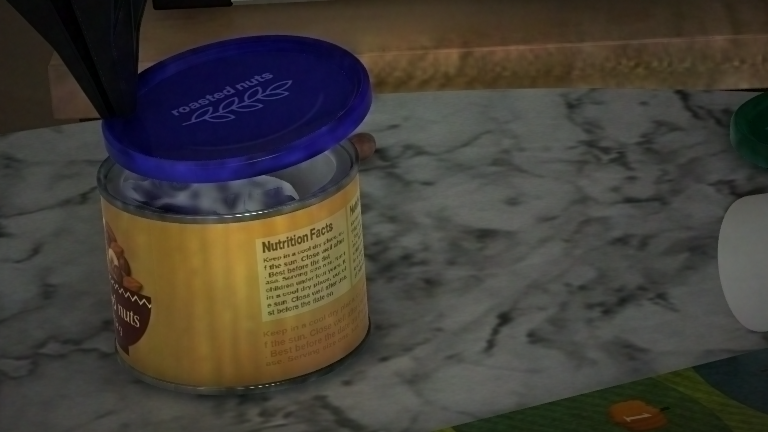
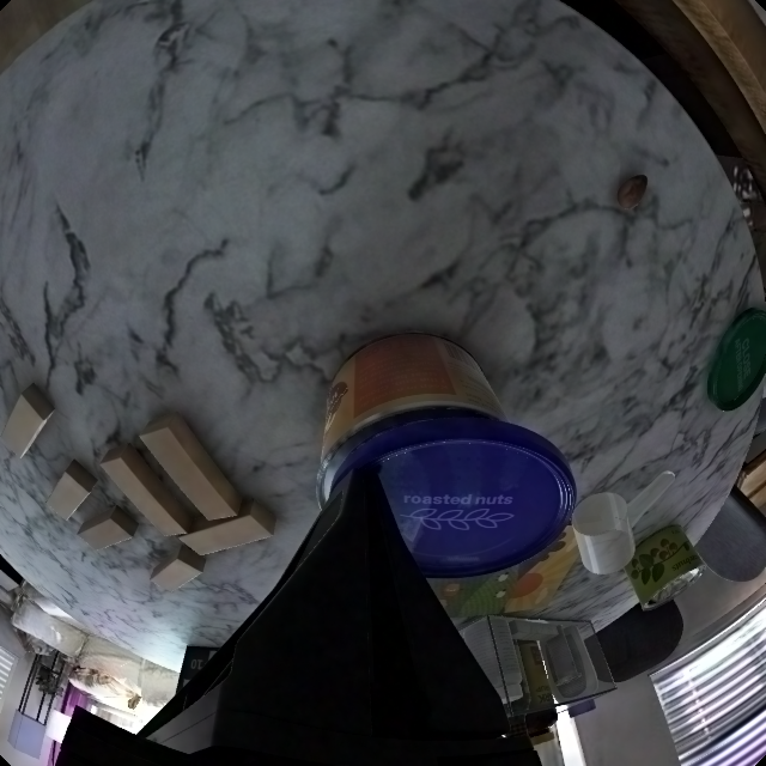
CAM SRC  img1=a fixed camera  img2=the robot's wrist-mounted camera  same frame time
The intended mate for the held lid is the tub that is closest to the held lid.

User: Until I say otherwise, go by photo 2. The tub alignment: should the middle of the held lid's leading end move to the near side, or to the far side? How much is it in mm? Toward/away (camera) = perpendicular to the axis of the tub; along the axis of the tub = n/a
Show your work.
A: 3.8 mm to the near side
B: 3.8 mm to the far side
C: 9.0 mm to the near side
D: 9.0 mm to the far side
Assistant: Photo 2: leading end at (453, 510), tub at (426, 495)
Photo 1: leading end at (238, 116), tub at (228, 164)
Let g be the gap along the axis, d the offset away from photo 2's camera, and s the offset to the right in photo 2
s ≈ 8.6 mm
In photo 2 it looks 7.2 mm out along the axis: 0.76 g + 0.65 d - 0.03 s = 7.2
In photo 1 it looks 15.1 mm out along the axis: 0.93 g - 0.29 d + 0.22 s = 15.1
Solving: g = 13.0 mm, d = -3.8 mm
Final answer: B
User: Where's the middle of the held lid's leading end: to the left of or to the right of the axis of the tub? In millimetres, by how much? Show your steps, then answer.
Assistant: Leading end at (453, 510), tub at (426, 495)
Gap along the axis ≈ 13.0 mm
Pushed straight on, it lands at (446, 484)
Its miss has a component of 22.4 px right
Scale that way ≈ 2.6 px/mm
Offset = 22.4 / 2.6 = 8.6 mm
Final answer: Right, 8.6 mm
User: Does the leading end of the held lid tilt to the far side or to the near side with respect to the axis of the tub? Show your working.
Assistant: If it were straight, the held lid would be seen about 52° from end-on
It's seen about 54° from end-on
Its tail end leans 54 - 52 = 2° to the far side, so its leading end points to the near side
Final answer: Near side
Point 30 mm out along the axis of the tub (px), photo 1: (220, 76)
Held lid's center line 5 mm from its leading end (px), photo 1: (235, 102)
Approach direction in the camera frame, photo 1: [0.06, 0.92, 0.39]
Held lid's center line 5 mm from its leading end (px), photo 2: (453, 521)
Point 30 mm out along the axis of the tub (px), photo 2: (438, 559)
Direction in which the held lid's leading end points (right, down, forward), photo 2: [0.08, -0.56, 0.82]
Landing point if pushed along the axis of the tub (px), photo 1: (241, 153)
